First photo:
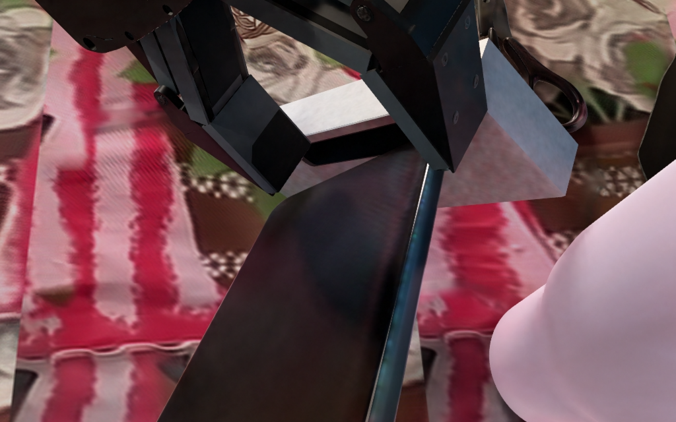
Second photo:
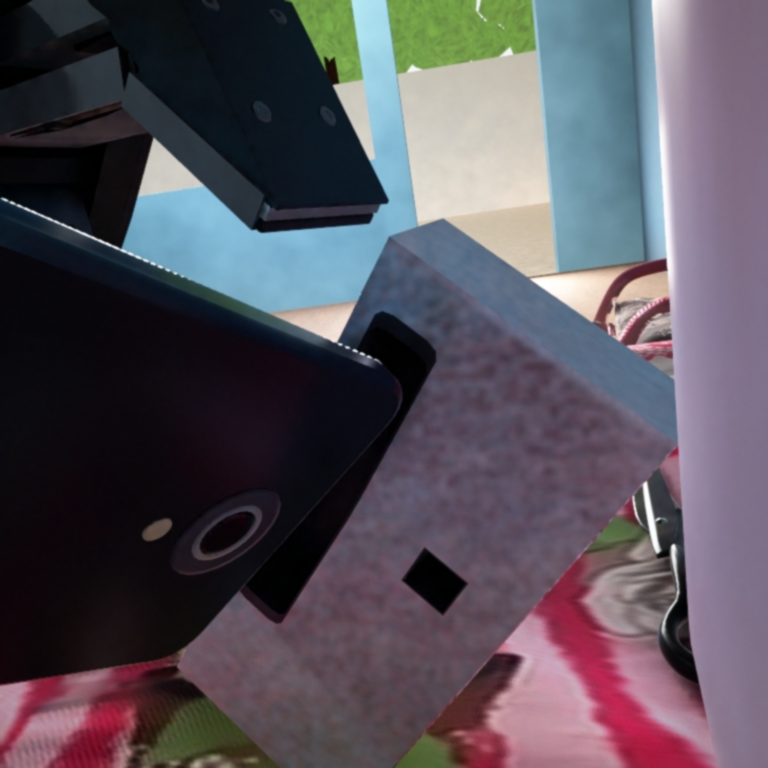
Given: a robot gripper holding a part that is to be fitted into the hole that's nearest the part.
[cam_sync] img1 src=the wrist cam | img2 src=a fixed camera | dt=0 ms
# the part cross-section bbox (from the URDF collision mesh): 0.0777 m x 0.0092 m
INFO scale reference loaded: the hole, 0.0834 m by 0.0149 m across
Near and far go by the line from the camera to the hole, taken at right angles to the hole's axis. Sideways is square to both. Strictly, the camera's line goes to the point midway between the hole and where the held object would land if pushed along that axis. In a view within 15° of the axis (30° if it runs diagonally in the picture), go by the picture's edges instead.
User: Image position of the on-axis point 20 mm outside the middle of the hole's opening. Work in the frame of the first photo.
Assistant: (352, 186)
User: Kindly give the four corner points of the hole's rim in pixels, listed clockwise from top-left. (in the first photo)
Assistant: (292, 148), (439, 113), (465, 138), (316, 166)
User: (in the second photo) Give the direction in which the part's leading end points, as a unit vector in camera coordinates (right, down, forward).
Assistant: [0.49, 0.19, 0.85]
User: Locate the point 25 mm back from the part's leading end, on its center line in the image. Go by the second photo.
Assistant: (199, 512)
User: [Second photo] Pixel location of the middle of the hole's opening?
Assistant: (324, 489)
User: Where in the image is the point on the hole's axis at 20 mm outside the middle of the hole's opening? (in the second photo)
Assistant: (267, 532)
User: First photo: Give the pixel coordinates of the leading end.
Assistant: (357, 174)
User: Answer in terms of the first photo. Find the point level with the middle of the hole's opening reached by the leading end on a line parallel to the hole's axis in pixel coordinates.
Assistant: (369, 143)
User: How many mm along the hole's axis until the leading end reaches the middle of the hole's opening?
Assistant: 14.7 mm
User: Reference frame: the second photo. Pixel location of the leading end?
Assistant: (284, 518)
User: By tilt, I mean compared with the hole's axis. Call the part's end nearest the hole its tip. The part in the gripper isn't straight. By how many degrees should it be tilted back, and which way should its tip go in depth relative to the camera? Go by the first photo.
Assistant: 29°, tip toward the camera
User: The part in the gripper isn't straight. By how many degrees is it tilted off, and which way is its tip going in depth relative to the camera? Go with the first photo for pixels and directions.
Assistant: 29°, tip away from the camera
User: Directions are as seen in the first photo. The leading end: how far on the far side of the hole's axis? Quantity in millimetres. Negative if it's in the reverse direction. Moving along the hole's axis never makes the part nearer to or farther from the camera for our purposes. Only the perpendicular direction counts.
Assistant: -0.3
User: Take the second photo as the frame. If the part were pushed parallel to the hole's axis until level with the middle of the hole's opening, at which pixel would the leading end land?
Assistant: (324, 488)
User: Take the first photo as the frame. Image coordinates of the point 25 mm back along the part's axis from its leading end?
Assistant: (342, 212)
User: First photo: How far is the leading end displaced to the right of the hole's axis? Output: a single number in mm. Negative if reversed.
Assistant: 0.1
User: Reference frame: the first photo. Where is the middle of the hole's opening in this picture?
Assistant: (369, 143)
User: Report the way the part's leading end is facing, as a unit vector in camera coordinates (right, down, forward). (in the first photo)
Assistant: [0.24, -0.58, 0.78]
